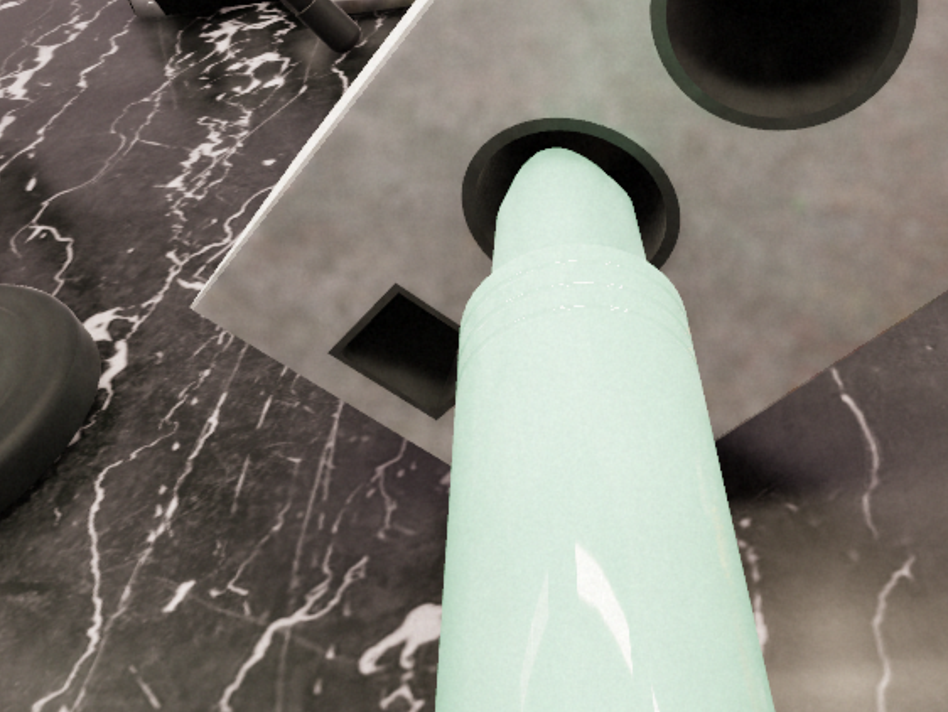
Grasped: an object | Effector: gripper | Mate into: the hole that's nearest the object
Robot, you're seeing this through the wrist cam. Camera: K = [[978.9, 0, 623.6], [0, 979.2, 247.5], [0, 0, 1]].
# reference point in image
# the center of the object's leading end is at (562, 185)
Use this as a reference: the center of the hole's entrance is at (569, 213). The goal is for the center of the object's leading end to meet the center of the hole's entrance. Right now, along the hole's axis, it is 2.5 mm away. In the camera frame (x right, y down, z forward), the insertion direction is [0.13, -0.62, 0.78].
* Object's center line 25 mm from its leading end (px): (570, 280)
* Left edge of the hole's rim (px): (476, 185)
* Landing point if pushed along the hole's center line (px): (565, 176)
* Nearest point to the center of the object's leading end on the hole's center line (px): (567, 222)
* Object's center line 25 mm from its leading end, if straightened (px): (533, 279)
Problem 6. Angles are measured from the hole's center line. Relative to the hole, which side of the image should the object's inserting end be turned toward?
Right
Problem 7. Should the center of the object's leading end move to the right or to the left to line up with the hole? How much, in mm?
2.6 mm right
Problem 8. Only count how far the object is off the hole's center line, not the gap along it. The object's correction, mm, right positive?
2.6 mm
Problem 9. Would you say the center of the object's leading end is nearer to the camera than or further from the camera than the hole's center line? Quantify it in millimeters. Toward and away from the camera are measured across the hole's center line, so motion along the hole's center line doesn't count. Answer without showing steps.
7.4 mm nearer
